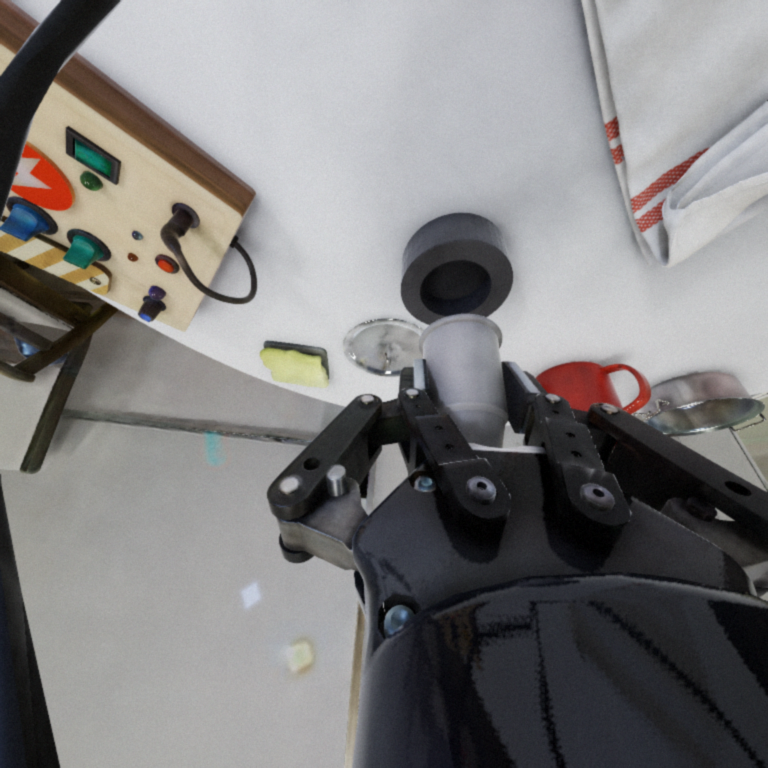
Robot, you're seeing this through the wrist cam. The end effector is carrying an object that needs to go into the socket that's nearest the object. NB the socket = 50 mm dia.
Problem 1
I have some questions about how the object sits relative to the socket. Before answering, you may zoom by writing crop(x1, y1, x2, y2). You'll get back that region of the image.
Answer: crop(280, 200, 640, 560)
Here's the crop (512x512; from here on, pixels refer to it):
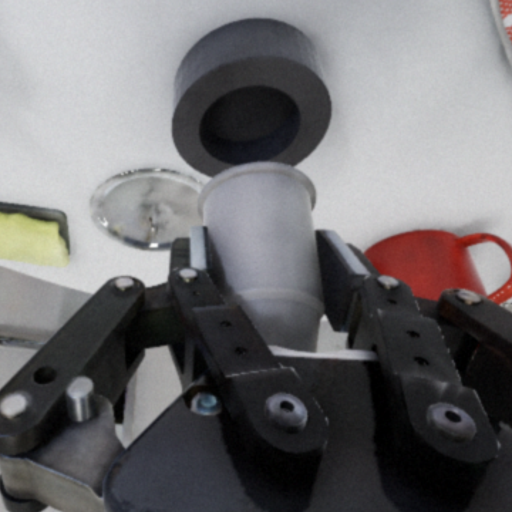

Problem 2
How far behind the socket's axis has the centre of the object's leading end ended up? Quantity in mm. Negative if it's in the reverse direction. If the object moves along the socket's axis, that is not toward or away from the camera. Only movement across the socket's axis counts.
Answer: -13.0

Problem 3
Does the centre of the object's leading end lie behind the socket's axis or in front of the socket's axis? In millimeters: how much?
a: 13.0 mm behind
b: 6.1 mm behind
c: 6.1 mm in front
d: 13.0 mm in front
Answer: d

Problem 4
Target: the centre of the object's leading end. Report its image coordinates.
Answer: [254, 200]

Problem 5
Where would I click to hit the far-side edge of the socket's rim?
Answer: [252, 164]

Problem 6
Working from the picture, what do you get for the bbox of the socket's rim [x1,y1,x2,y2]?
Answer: [199, 86, 300, 165]

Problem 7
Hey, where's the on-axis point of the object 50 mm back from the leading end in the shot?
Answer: [264, 312]

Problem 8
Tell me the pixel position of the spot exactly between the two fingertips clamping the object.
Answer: [255, 248]

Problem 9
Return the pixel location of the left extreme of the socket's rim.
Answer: [199, 137]

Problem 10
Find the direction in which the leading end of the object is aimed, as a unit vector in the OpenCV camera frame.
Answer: [0.07, -0.85, 0.52]

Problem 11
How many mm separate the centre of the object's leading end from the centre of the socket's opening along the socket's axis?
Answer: 57.7 mm

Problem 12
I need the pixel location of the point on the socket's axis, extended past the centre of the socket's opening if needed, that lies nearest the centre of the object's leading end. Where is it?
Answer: [257, 219]

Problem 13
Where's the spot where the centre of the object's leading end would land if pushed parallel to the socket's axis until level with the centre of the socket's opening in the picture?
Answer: [245, 108]
